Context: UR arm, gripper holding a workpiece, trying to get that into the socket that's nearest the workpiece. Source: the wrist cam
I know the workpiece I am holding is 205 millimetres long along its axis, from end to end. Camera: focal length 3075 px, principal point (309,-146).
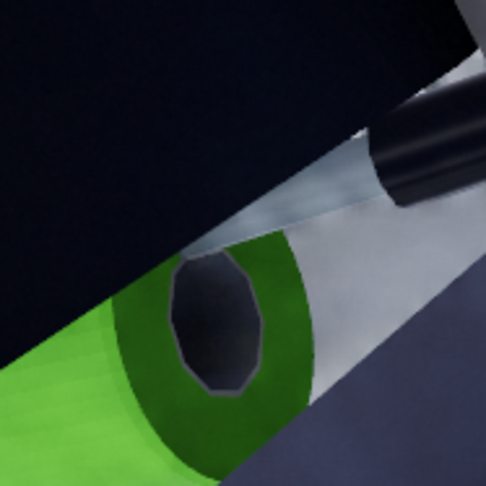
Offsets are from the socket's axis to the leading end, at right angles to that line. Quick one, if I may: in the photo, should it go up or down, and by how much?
Down, 4 mm
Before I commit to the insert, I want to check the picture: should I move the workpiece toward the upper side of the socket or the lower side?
Move it toward the lower side in the picture.
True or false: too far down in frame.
False
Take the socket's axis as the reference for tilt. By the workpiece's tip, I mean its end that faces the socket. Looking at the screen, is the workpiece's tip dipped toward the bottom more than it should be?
Yes
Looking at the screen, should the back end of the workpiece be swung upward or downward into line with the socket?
downward
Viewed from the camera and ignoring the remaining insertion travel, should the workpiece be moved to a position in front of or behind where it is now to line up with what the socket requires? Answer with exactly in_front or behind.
behind
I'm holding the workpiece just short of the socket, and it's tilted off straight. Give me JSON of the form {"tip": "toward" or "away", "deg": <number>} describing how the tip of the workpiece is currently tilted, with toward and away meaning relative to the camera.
{"tip": "toward", "deg": 9}
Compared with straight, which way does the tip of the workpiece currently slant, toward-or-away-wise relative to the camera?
Toward the camera
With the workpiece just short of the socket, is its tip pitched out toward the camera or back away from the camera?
Out toward the camera
